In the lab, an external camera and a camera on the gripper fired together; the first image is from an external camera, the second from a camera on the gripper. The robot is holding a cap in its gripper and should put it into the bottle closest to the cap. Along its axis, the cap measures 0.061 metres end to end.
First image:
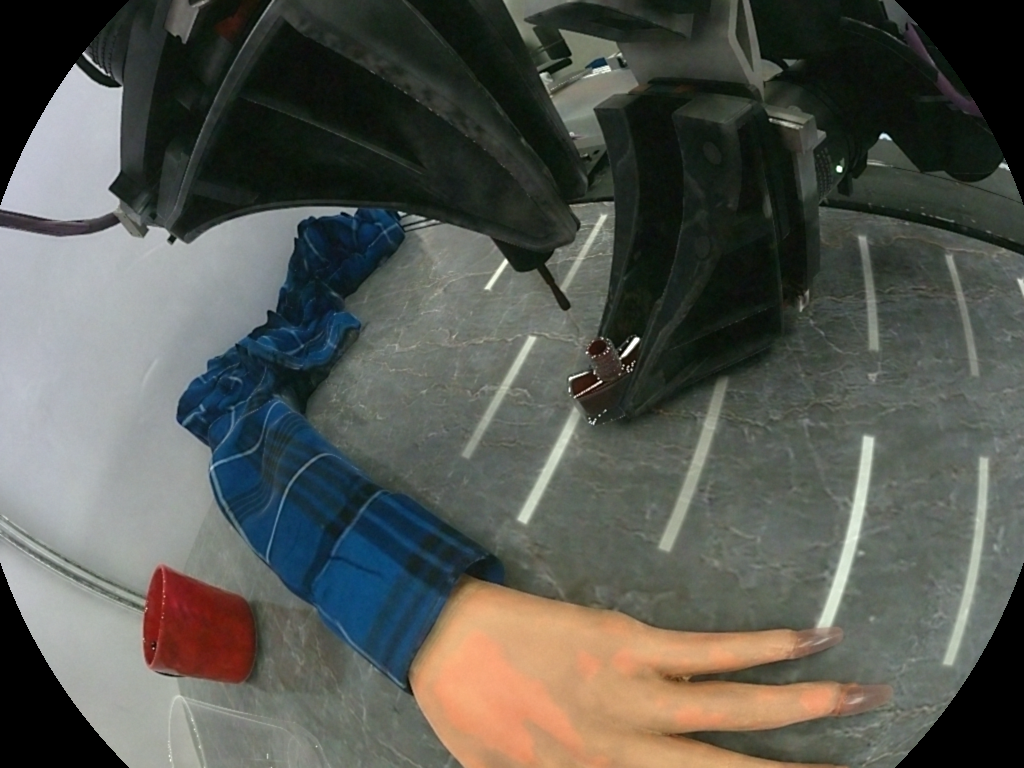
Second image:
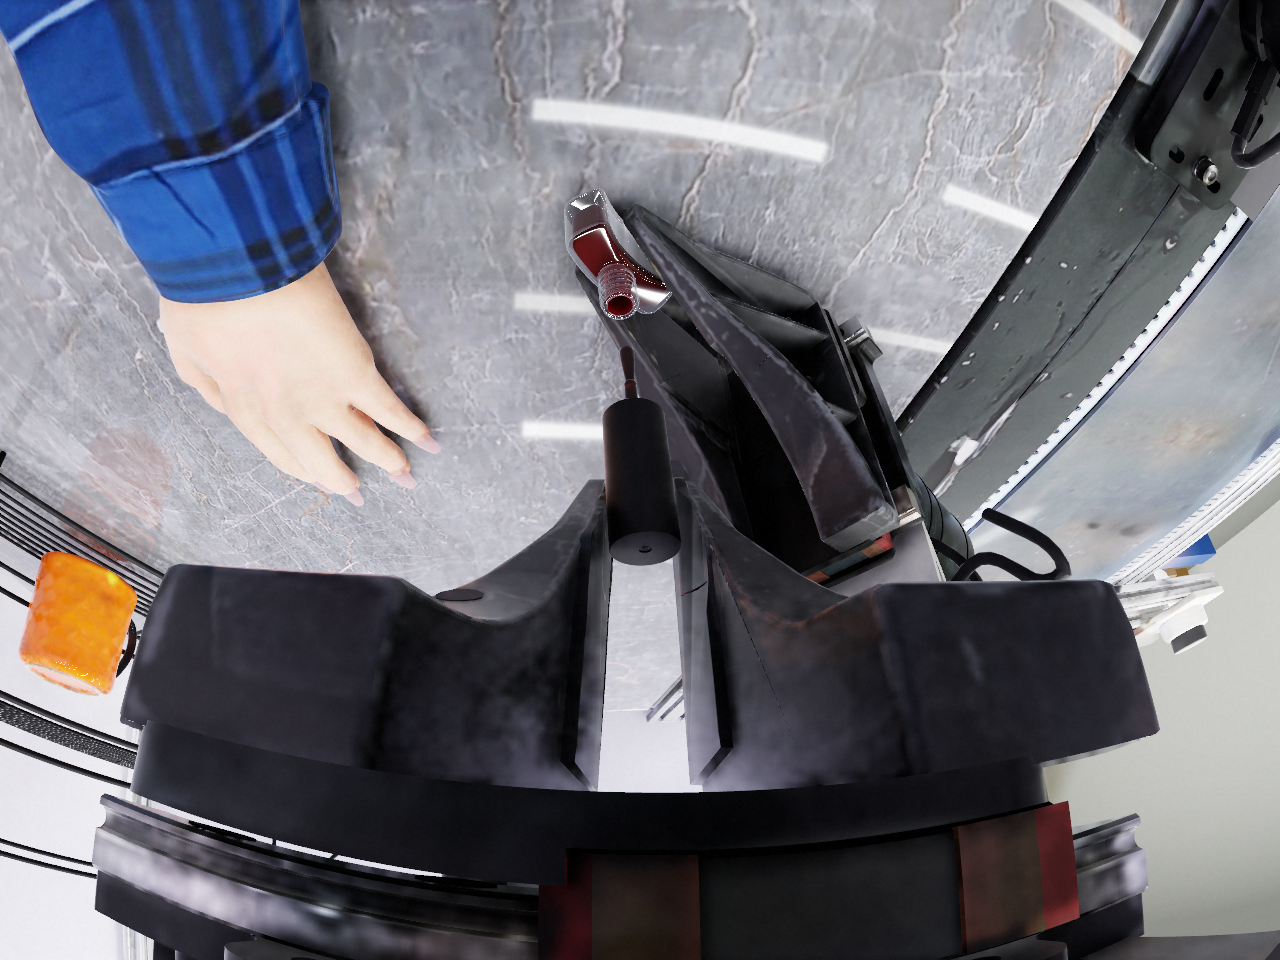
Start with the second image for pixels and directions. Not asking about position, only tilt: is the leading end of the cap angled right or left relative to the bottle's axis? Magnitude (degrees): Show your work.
Leading end at [626, 349]
50 mm back along its center line: [640, 506]
If it were straight, that would be at [643, 507]
The difference has a component of 2.7 px left
At about 4.62 px/mm, that's 2.7 / 4.62 = 0.6 mm
Its back end leans asin(0.6 / 50) = 1° that way, so its leading end points right
Answer: Right, 1°
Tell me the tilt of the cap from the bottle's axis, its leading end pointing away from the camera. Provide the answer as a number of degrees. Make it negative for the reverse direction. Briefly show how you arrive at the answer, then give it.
If it were straight, the cap would be seen about 43° from end-on
It's seen about 42° from end-on
Its back end leans 43 - 42 = 1° toward the camera, so its leading end points away from the camera
Answer: 1
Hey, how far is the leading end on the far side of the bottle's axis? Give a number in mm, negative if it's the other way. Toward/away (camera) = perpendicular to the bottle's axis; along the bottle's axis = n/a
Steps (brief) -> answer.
The second image: leading end at [626, 349], bottle at [620, 306]
The first image: leading end at [566, 308], bottle at [597, 347]
Let g be the gap along the axis, d the offset away from the second image's camera, and s the offset to the right in the second image
s ≈ 0.5 mm
In the second image it looks 11.7 mm out along the axis: 0.63 g + 0.78 d = 11.7
In the first image it looks 17.0 mm out along the axis: 0.68 g - 0.38 d + 0.63 s = 17.0
Solving: g = 22.7 mm, d = -3.3 mm
Answer: -3.3
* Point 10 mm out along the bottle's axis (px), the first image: [588, 331]
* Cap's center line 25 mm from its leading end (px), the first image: [533, 256]
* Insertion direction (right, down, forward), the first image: [0.49, 0.52, 0.70]
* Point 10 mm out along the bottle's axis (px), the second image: [622, 327]
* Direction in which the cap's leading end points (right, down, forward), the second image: [-0.08, -0.81, 0.58]
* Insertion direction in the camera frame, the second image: [-0.09, -0.82, 0.57]
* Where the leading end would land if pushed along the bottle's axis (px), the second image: [620, 297]
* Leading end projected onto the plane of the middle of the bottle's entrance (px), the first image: [589, 346]
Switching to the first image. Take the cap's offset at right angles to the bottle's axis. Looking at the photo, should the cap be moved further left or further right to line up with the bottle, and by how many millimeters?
Further right, 2.6 mm
